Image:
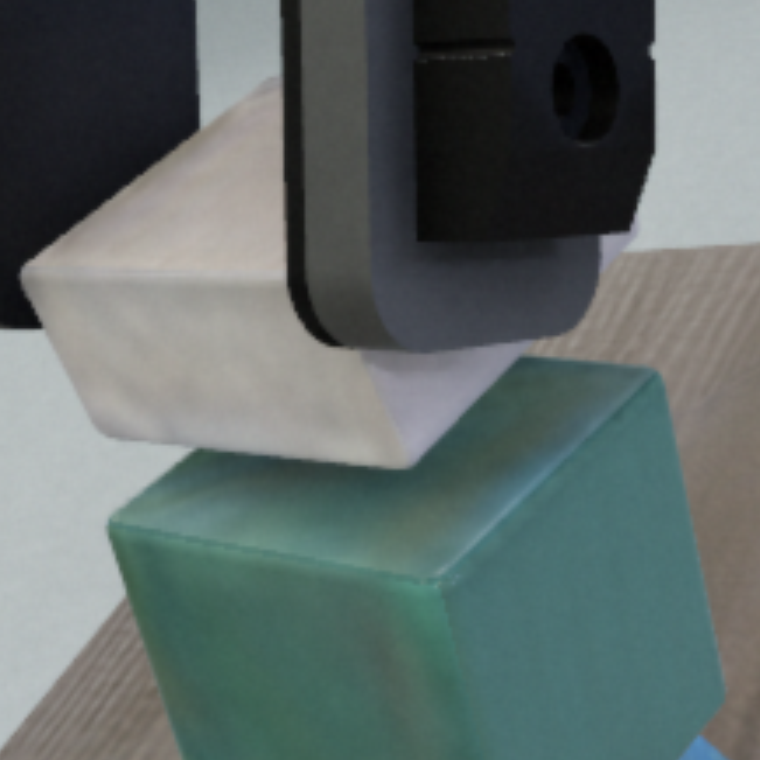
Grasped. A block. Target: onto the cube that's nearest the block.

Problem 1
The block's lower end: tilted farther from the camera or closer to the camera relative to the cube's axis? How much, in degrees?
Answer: Farther, 2°
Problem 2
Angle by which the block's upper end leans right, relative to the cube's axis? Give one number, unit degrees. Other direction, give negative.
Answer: -8
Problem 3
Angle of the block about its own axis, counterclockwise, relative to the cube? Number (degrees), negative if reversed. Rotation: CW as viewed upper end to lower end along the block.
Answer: -3
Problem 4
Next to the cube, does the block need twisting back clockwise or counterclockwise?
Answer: counterclockwise
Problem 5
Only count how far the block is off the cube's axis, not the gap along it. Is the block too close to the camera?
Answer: No.
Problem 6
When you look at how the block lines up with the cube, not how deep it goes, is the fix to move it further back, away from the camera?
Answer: No
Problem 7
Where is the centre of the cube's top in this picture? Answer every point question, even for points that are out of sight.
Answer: [381, 438]
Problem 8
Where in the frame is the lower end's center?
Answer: [369, 340]
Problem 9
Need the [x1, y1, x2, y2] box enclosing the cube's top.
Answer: [86, 328, 673, 583]
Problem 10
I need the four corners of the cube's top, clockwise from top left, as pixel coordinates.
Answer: [86, 518], [337, 328], [673, 359], [440, 583]
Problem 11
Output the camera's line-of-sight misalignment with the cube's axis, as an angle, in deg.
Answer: 64°
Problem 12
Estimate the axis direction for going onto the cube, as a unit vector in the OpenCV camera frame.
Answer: [0.23, 0.90, 0.37]
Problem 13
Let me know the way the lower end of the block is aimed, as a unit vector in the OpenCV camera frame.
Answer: [0.35, 0.84, 0.41]
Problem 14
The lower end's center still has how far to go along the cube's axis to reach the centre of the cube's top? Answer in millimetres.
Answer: 5.1 mm
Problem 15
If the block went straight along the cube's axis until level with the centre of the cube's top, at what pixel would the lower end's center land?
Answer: [385, 402]
